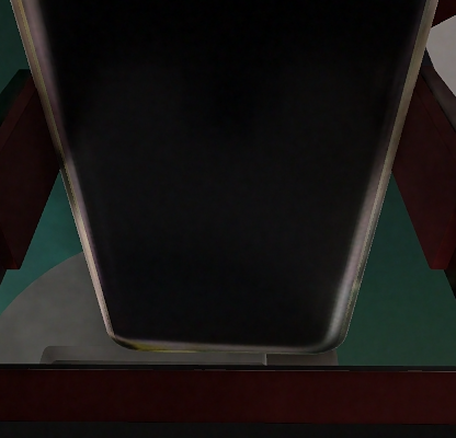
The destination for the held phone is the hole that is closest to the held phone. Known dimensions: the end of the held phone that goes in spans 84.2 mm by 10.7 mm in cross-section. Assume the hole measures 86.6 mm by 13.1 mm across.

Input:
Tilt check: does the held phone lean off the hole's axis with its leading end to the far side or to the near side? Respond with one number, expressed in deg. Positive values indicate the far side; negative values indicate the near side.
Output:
1
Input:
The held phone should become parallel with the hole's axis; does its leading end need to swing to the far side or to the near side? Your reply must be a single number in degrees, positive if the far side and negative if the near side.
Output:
-1
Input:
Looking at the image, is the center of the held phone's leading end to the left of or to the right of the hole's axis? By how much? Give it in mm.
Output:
29 mm right
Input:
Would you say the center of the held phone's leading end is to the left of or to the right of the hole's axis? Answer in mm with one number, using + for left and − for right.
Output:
-29
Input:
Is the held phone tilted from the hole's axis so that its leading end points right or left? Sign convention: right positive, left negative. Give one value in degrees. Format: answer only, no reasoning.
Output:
-1
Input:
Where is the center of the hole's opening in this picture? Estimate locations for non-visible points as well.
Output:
(152, 361)
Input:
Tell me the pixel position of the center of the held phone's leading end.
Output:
(226, 343)
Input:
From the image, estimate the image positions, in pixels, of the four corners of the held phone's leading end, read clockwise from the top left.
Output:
(132, 329), (321, 333), (325, 356), (128, 353)
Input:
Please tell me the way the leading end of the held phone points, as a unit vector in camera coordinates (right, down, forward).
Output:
[0.02, 0.72, 0.70]
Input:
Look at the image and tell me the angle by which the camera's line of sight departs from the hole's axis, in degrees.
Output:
32
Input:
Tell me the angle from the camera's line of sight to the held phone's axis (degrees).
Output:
32
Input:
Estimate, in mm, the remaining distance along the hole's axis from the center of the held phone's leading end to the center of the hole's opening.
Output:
6 mm
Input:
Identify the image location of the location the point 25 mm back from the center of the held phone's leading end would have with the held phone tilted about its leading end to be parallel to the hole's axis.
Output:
(224, 302)
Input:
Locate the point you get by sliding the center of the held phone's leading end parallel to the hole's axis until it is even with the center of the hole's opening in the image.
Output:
(226, 352)
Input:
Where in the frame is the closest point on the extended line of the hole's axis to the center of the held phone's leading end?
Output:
(149, 352)
